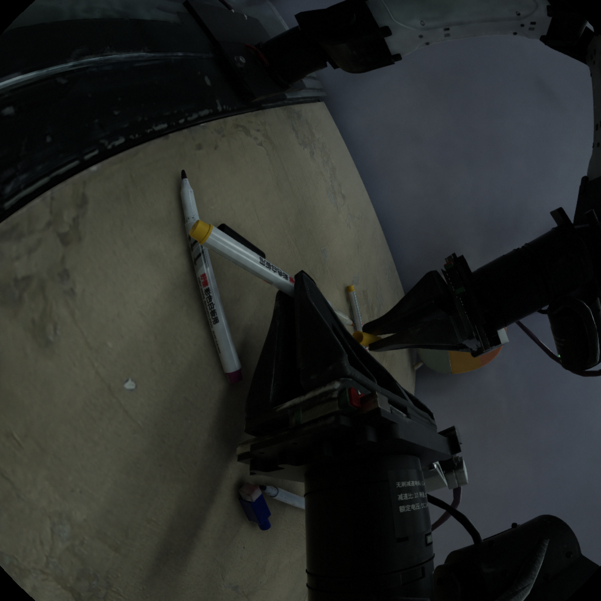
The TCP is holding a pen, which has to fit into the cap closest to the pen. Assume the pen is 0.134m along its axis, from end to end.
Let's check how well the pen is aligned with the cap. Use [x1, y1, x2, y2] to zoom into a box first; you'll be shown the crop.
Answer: [300, 280, 400, 380]
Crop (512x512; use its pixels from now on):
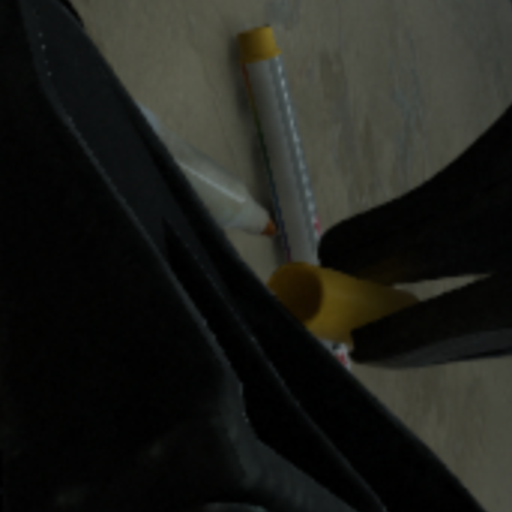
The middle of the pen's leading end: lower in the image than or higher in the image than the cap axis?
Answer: Higher
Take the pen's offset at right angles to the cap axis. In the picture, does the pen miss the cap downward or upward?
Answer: It misses upward in the picture.
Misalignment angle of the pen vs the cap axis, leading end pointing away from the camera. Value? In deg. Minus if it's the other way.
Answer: -8
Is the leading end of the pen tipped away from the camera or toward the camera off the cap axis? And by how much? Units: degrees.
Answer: Toward, 8 deg
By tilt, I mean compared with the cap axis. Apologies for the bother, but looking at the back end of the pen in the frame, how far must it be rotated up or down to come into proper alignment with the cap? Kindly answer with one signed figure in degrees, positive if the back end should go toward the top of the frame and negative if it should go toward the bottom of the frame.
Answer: -9°
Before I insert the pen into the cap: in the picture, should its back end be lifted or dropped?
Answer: Dropped
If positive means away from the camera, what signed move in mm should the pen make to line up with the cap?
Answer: +1 mm
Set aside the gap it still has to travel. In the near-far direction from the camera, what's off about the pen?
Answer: It's too near the camera.
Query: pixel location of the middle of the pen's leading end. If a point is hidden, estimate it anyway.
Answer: [273, 232]
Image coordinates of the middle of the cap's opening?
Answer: [294, 295]
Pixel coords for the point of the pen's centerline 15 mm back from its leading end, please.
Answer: [215, 196]
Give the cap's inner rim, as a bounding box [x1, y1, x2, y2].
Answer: [268, 266, 320, 325]
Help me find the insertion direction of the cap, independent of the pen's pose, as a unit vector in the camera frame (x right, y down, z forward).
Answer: [0.63, 0.23, 0.74]
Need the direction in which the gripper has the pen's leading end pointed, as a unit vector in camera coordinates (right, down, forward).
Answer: [0.67, 0.40, 0.62]
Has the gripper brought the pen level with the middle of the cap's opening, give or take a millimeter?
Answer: No
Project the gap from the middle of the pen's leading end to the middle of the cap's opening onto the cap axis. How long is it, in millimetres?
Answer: 13 mm
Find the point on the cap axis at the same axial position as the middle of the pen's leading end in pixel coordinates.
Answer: [252, 284]
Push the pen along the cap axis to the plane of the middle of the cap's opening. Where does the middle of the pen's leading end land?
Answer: [314, 246]
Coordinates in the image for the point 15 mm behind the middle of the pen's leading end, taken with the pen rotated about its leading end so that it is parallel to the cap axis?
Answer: [221, 215]
